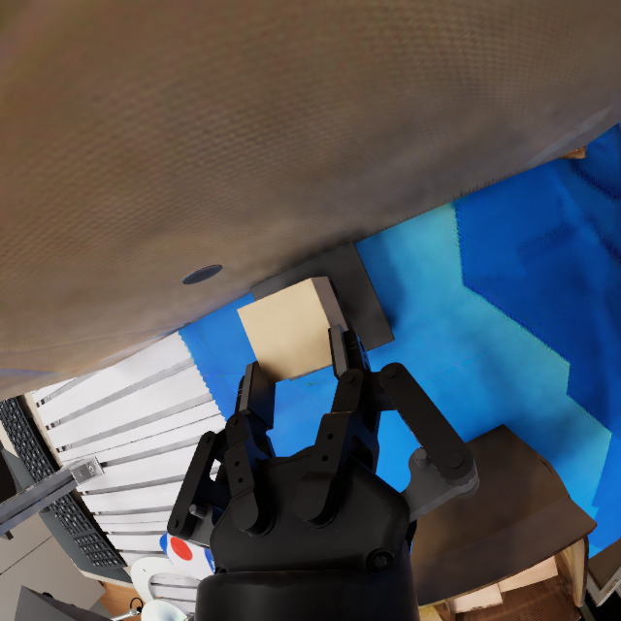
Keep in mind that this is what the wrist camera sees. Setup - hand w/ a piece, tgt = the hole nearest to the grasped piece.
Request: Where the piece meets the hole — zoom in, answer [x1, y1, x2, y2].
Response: [220, 240, 410, 430]
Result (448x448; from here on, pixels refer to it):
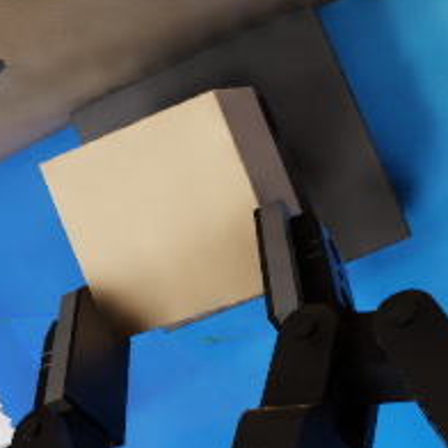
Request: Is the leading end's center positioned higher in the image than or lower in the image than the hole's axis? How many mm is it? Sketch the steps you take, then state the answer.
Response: Leading end at x=208, y=192, hole at x=223, y=196
Gap along the axis ≈ 19.0 mm
Pushed straight in, it lands at x=218, y=186
Its miss has a component of 10.1 px up in the image
Scale that way ≈ 3.07 px/mm
Offset = 10.1 / 3.07 = 3.3 mm
So: Higher, 3.3 mm
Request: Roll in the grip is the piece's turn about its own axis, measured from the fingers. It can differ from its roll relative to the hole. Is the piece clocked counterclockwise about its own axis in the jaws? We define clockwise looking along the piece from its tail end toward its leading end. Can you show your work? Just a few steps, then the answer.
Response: Across its leading end, its midline runs from x=177, y=117 to x=238, y=267
Square in the fingers, that would run from x=173, y=119 to x=243, y=265
So it's rolled about 4° clockwise
So: No
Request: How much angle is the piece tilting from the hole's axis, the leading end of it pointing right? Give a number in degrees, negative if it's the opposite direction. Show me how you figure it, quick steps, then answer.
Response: Leading end at x=208, y=192
30 mm back along its center line: x=180, y=209
If it were straight, that would be at x=187, y=204
The difference has a component of 7.2 px left
At about 3.75 px/mm, that's 7.2 / 3.75 = 1.9 mm
Its tail end leans asin(1.9 / 30) = 4° that way, so its leading end points right
So: 4
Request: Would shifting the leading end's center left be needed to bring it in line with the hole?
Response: No
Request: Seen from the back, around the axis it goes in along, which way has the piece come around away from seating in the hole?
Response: Clockwise
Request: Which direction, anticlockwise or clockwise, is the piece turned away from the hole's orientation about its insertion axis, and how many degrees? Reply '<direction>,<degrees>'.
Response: clockwise,2
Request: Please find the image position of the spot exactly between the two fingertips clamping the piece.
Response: x=187, y=283
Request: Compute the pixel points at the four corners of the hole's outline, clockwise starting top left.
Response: x=125, y=155, x=263, y=94, x=324, y=237, x=185, y=293
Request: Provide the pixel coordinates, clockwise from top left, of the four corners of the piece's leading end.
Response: x=108, y=146, x=251, y=86, x=313, y=240, x=167, y=291
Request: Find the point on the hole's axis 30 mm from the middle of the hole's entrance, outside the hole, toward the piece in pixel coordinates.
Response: x=207, y=208
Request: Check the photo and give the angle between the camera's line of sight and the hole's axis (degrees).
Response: 11°
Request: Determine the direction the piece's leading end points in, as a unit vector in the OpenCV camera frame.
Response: [0.23, -0.12, 0.97]
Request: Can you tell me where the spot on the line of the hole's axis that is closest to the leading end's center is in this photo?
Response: x=213, y=203
